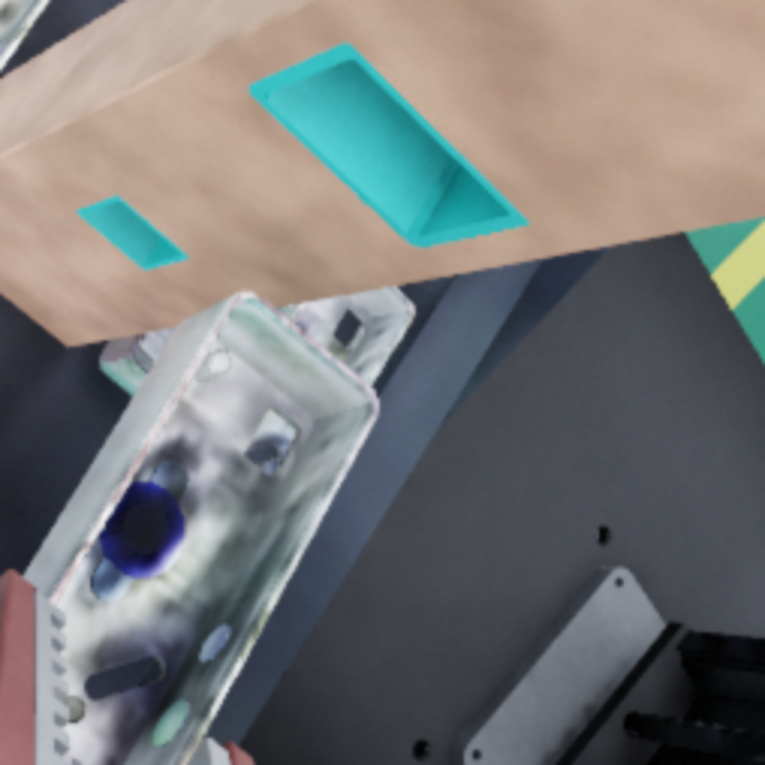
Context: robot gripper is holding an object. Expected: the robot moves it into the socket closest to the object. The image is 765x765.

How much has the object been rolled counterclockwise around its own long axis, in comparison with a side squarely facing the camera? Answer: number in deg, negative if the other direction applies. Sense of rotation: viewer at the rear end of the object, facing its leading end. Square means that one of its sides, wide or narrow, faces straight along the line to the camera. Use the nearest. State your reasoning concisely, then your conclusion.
Across its leading end, its midline runs from [226, 295] to [351, 396]
Square to the camera, that would run from [216, 305] to [362, 388]
So it's rolled about 19° clockwise
Answer: -19
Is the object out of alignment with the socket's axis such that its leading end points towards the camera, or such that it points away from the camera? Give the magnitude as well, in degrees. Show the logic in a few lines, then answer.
If it were straight, the object would be seen about 68° from end-on
It's seen about 63° from end-on
Its rear end leans 68 - 63 = 5° towards the camera, so its leading end points away from the camera
Answer: away, 5°
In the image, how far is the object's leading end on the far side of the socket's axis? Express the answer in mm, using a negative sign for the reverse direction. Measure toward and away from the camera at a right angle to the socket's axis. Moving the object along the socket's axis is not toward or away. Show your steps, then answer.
Leading end at [289, 346], socket at [384, 154]
Gap along the axis ≈ 20.2 mm
Pushed straight in, it lands at [368, 214]
Its miss has a component of 59.6 px away from the camera
Scale that way ≈ 4.24 px/mm
Offset = 59.6 / 4.24 = 14.1 mm
Answer: 14.1
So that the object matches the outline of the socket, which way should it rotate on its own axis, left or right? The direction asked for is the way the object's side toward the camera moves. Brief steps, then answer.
Across its leading end, its midline runs from [226, 295] to [351, 396]
Matched to the socket, that would run from [231, 293] to [345, 397]
So it's rolled about 7° left
Answer: right
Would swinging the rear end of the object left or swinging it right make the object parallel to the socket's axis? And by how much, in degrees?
0°
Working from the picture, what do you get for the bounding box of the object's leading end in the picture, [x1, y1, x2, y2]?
[198, 280, 384, 407]
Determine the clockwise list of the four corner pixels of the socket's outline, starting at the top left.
[261, 96], [352, 57], [512, 214], [411, 238]
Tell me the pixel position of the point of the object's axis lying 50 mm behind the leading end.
[80, 706]
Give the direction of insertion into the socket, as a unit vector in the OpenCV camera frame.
[0.50, -0.82, 0.26]
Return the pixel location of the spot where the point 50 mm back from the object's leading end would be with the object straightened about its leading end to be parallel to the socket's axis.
[73, 709]
